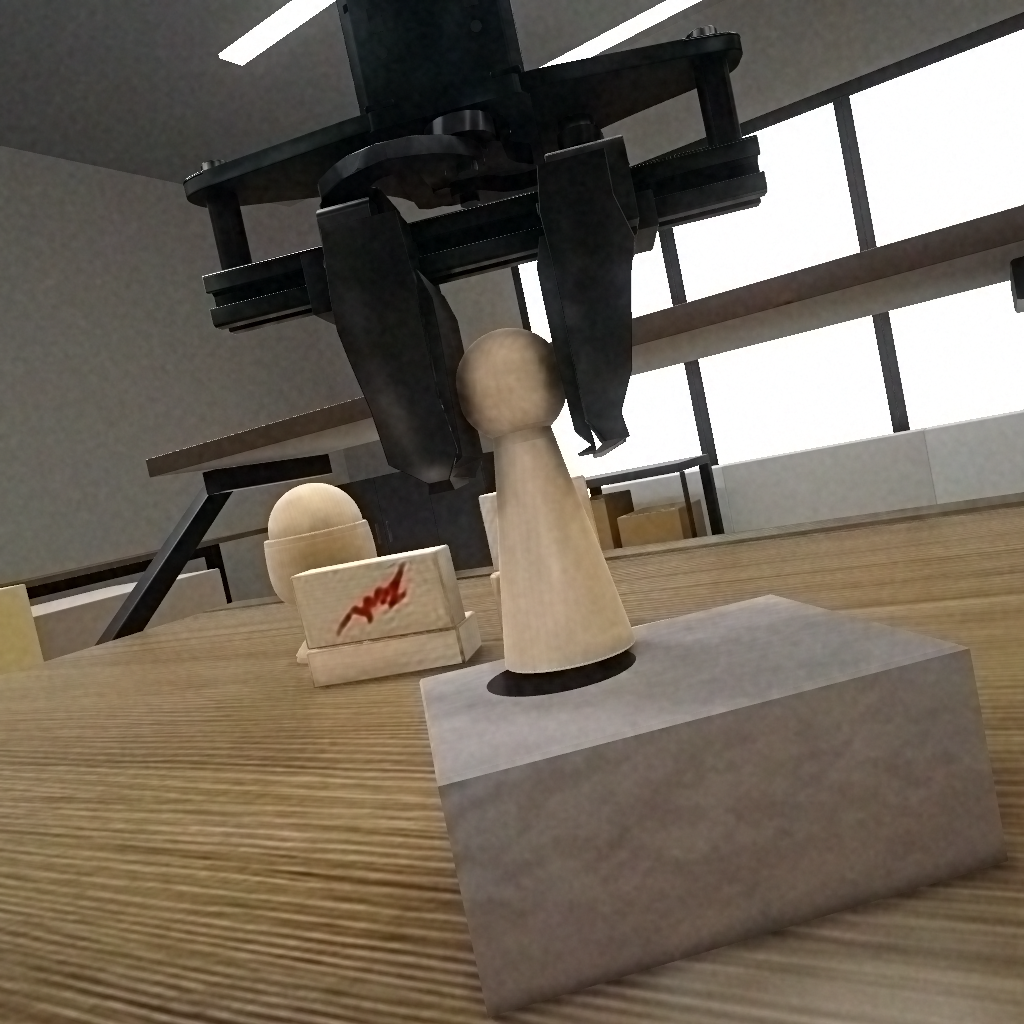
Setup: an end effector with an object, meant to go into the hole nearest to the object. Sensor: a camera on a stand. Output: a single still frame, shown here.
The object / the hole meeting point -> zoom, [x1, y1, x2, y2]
[320, 250, 840, 770]
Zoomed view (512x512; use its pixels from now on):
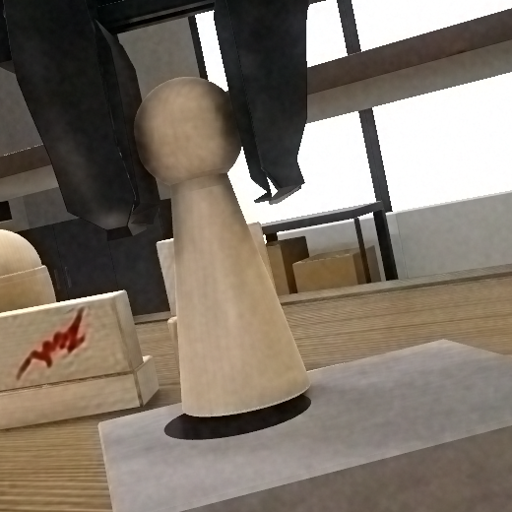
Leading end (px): [246, 396]
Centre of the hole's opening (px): [237, 414]
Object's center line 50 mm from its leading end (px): [188, 133]
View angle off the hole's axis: 76°
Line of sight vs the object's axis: 78°
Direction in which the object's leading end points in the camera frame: [0.22, 0.98, 0.04]
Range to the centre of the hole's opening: 15.0 cm
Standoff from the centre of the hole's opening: 1 mm
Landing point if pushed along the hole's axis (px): [247, 401]
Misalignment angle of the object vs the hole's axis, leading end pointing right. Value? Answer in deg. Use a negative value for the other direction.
+1
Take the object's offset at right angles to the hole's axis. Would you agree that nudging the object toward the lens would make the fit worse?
No
